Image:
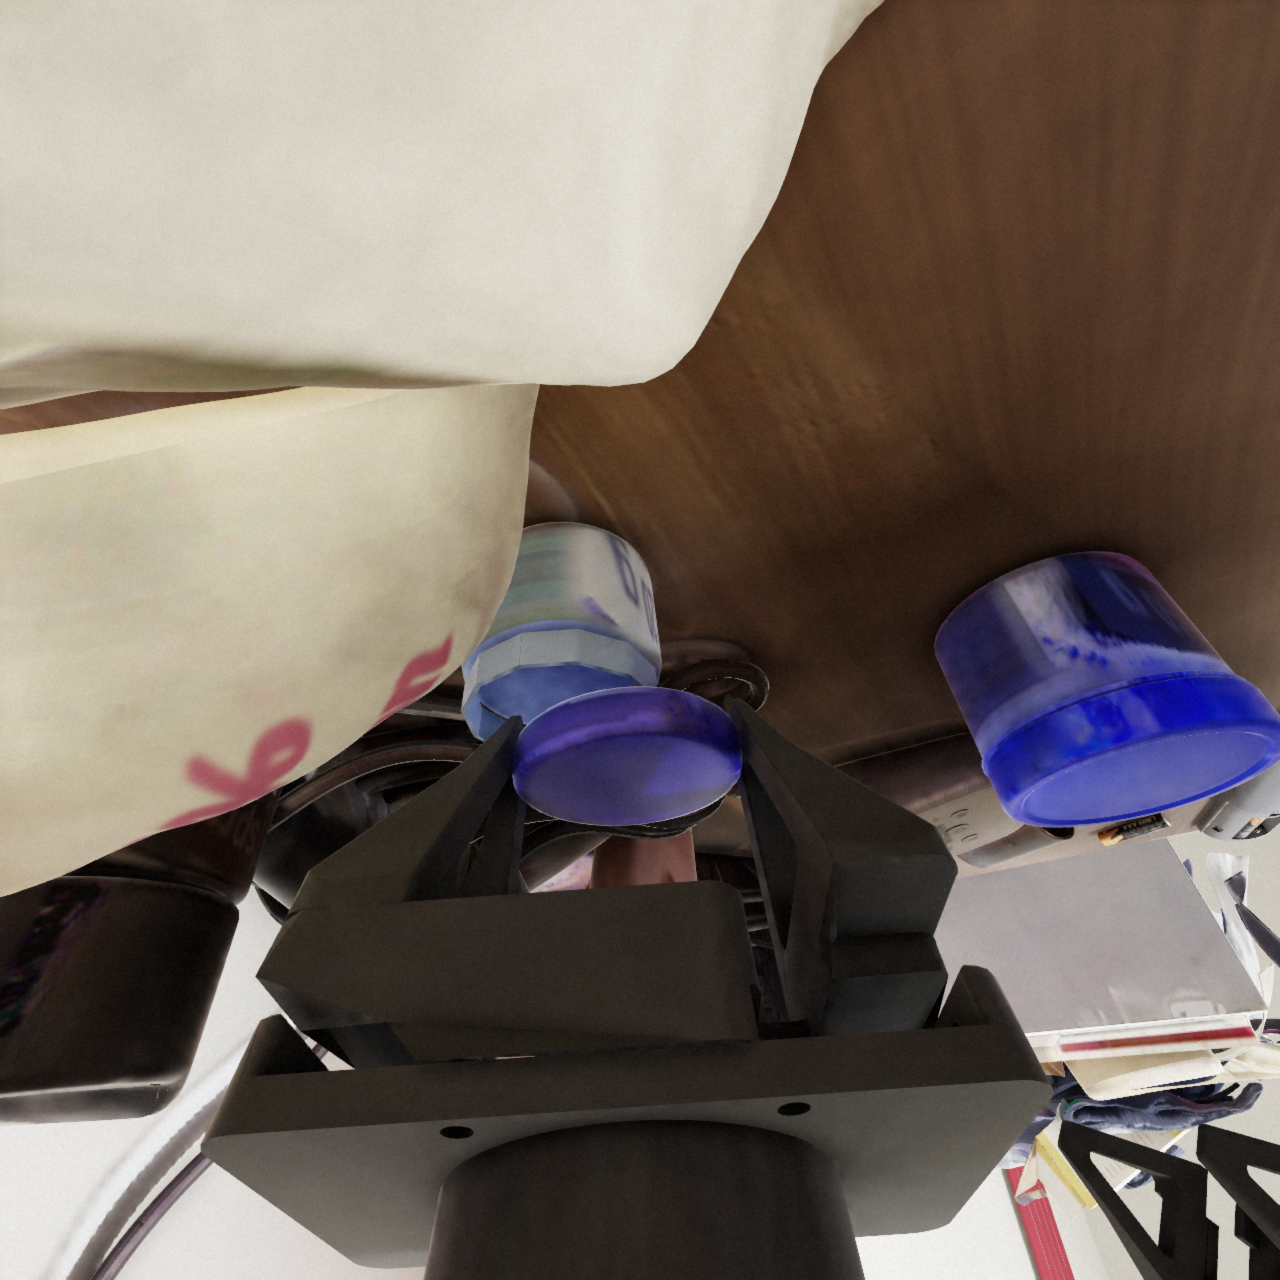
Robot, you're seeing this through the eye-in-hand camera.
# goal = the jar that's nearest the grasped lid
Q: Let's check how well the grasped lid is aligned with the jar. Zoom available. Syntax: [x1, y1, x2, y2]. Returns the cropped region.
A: [360, 530, 900, 1070]
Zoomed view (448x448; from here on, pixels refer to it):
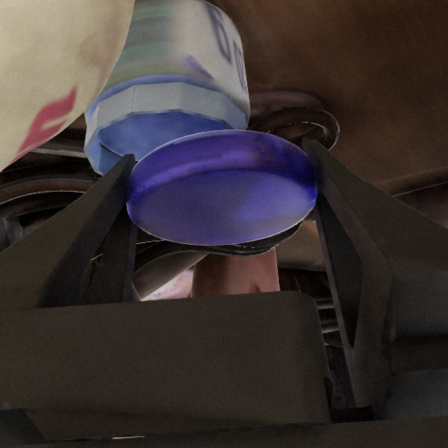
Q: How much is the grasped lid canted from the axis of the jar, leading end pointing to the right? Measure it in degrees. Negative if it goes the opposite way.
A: 0
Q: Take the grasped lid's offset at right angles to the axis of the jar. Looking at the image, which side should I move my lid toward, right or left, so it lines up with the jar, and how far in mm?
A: Left, 17.8 mm
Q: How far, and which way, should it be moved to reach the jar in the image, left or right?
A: 17.8 mm left
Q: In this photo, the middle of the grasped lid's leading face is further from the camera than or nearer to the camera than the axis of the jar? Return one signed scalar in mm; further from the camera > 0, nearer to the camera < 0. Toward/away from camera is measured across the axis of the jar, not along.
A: +2.7
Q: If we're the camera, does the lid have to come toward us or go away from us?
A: toward us
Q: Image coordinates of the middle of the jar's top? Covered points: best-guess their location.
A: x=168, y=156
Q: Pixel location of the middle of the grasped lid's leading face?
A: x=222, y=175
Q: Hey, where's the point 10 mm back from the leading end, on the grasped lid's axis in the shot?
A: x=224, y=203
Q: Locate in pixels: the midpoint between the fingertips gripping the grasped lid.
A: x=222, y=160
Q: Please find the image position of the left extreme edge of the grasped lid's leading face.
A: x=133, y=178
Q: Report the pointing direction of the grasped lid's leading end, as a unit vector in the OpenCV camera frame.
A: [-0.06, -0.78, 0.62]
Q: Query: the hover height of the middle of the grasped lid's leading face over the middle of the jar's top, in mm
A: 6.1 mm
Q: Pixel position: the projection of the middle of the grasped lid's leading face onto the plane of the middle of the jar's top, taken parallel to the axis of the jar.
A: x=221, y=159
